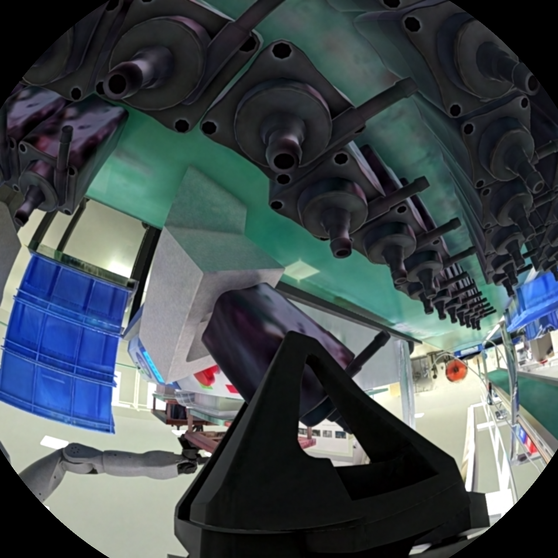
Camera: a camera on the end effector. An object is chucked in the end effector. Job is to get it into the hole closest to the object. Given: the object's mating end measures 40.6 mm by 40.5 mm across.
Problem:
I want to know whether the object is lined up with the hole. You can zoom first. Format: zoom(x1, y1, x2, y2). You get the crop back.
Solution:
zoom(110, 150, 400, 440)
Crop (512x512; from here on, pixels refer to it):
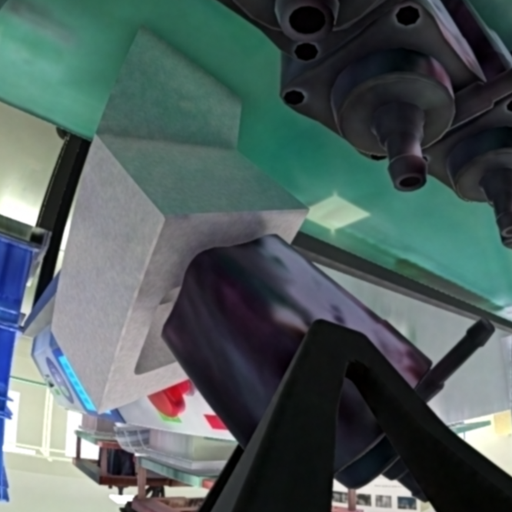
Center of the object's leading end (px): (218, 285)
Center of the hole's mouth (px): (195, 323)
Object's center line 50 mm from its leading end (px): (333, 403)
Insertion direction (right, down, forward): [-0.69, -0.59, 0.41]
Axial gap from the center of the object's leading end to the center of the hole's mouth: 4 mm
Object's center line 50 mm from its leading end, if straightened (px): (334, 402)
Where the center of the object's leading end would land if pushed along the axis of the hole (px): (211, 276)
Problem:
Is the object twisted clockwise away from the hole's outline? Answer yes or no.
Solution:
No
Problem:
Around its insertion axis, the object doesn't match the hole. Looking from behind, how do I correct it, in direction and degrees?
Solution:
Clockwise by 4°
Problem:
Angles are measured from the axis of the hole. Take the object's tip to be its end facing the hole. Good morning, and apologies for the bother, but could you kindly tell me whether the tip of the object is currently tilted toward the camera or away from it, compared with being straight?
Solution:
Toward
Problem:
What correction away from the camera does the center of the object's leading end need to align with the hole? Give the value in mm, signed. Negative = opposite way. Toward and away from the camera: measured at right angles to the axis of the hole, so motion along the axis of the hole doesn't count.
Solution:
18
